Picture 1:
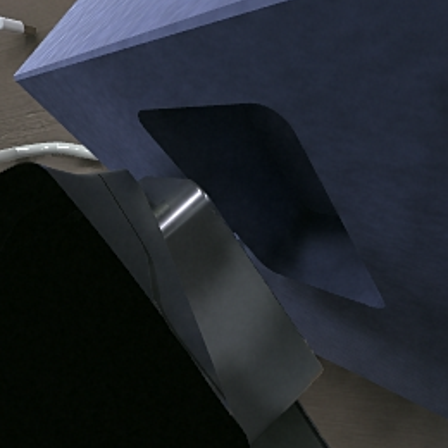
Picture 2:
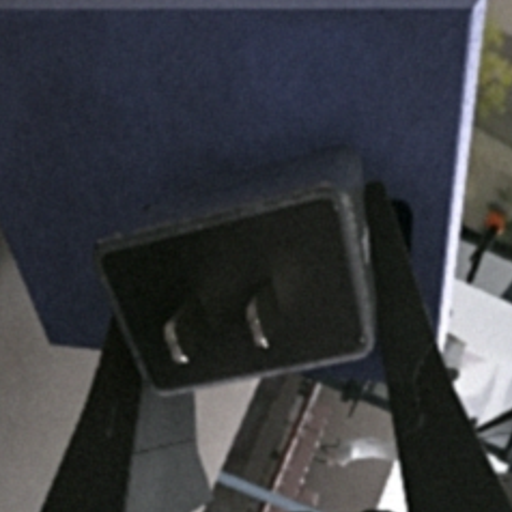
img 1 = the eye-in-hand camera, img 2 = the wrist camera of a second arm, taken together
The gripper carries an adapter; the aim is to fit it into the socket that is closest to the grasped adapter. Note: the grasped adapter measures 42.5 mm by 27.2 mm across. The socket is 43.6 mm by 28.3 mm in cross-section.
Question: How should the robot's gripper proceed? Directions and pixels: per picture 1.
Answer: Swing the adapter's tail end 14 degrees right, pivoting on its leading end. Turn it 13 degrees clockwise, as seen from its tail end. Shift the adapter 11.6 mm toward the camera. Then slide it straight in.
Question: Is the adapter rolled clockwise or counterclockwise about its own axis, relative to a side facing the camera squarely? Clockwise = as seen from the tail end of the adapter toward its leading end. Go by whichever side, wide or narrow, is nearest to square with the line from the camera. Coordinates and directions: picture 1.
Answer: Clockwise
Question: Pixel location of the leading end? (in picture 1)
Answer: (235, 272)
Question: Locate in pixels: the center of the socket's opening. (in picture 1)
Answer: (270, 220)
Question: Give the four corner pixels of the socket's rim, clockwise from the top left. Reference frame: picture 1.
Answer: (128, 110), (278, 101), (390, 312), (267, 270)
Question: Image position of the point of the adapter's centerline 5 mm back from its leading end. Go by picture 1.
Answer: (215, 291)
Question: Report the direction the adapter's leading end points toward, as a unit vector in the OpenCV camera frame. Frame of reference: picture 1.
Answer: [0.72, -0.67, 0.17]
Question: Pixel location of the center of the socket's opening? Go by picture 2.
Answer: (322, 257)
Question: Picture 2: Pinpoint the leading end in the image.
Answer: (278, 231)
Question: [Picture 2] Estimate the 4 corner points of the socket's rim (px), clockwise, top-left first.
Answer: (230, 189), (414, 200), (406, 319), (247, 304)
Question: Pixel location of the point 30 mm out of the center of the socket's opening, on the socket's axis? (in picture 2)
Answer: (286, 316)
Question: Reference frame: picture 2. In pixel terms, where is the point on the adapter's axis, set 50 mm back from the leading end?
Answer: (237, 300)
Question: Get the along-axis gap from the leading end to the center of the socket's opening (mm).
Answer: 7.4 mm
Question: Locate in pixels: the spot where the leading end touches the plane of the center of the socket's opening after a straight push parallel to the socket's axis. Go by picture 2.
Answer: (288, 219)
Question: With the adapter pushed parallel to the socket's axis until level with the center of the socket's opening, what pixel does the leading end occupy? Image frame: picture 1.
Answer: (257, 239)
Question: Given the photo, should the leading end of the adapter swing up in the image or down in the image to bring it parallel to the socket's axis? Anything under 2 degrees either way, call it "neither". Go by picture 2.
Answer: Up
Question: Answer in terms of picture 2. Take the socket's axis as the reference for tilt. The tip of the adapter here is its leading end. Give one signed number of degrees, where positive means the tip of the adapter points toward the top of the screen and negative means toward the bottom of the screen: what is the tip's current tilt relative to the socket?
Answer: -10
